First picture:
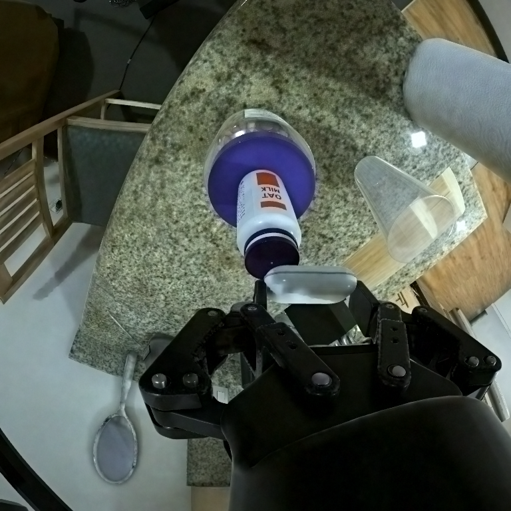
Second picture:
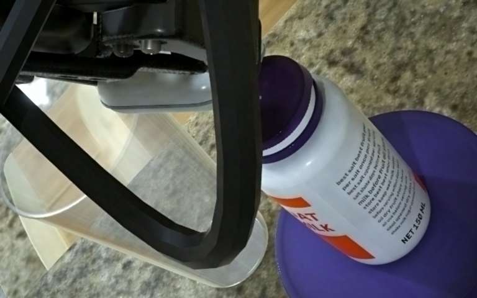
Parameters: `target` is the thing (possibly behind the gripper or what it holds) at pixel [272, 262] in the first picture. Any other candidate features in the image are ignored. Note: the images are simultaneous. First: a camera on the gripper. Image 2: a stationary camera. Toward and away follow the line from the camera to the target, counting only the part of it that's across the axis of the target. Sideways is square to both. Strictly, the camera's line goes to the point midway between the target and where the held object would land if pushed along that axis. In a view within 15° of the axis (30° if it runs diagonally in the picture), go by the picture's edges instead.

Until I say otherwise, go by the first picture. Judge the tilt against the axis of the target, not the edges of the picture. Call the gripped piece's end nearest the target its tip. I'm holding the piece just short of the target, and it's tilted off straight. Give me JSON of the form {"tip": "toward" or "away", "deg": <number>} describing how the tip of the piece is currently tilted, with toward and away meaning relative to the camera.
{"tip": "toward", "deg": 25}
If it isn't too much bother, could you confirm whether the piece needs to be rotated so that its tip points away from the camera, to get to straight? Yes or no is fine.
Yes
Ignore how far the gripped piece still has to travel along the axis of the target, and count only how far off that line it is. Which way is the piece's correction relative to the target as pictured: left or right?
Left
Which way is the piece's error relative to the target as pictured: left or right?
Right
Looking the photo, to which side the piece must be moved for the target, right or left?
Left
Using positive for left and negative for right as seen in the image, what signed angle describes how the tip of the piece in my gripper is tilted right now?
-12°
